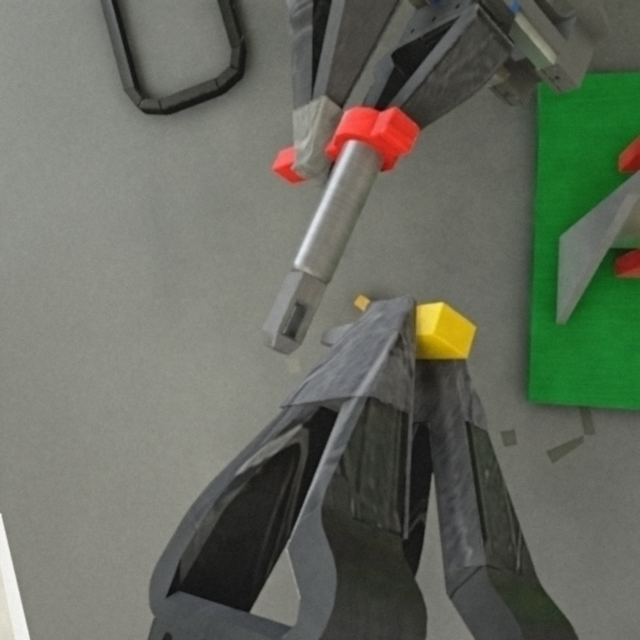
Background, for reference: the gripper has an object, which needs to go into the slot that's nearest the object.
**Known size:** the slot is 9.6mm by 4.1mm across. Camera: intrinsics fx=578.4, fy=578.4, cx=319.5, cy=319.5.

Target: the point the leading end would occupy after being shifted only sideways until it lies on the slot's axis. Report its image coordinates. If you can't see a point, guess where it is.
(303, 321)

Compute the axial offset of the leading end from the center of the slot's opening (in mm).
3.2 mm

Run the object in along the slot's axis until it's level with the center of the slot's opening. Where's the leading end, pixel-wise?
(319, 337)

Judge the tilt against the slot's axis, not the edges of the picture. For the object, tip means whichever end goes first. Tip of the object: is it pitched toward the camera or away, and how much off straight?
Toward, 3°

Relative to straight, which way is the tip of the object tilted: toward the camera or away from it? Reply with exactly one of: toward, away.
toward

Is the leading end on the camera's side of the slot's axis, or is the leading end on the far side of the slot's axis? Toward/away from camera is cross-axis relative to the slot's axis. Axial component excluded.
far side

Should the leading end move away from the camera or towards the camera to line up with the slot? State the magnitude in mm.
towards, 8.0 mm

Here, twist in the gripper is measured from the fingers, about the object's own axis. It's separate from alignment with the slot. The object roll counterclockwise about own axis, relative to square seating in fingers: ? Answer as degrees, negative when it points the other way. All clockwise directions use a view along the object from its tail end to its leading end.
-3

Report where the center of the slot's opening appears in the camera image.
(297, 320)

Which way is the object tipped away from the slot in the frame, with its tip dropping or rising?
dropping

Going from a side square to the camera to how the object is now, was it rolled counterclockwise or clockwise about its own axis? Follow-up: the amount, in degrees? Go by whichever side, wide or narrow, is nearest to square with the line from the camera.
clockwise, 29°

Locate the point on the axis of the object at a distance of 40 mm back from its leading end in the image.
(428, 332)

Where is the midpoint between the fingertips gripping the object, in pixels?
(410, 329)

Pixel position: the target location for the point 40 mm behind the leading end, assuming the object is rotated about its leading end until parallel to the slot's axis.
(420, 355)

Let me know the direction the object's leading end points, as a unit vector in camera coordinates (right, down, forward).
[-0.57, 0.06, 0.82]

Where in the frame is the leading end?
(325, 338)
